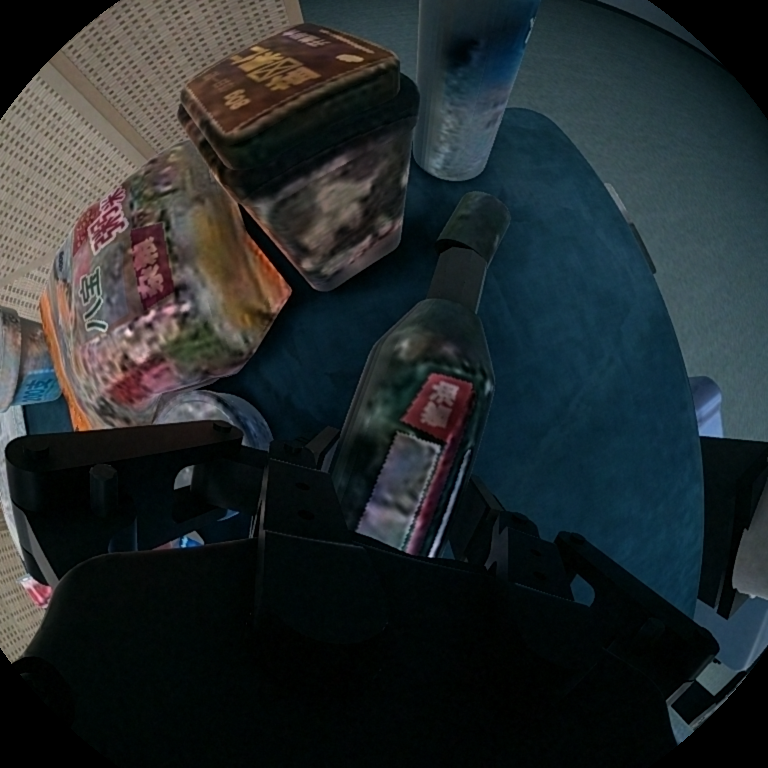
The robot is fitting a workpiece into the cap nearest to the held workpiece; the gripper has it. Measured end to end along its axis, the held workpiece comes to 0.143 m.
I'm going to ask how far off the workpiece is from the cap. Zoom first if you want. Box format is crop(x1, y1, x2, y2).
crop(270, 210, 540, 480)
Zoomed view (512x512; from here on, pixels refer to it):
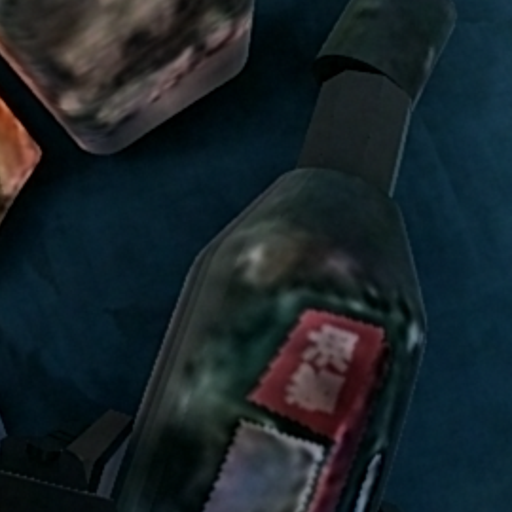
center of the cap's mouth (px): (361, 90)
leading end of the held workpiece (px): (367, 100)
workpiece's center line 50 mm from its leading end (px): (311, 292)
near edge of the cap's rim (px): (371, 69)
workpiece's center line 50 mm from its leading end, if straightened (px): (268, 283)
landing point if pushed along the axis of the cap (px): (376, 83)
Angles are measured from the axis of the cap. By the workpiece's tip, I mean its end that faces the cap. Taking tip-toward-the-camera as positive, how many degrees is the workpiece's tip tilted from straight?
-10 degrees
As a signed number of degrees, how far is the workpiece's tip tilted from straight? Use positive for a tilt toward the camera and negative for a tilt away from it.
-10°
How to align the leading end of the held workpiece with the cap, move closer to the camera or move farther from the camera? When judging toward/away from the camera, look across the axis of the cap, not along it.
farther
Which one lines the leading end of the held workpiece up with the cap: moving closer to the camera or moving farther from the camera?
farther
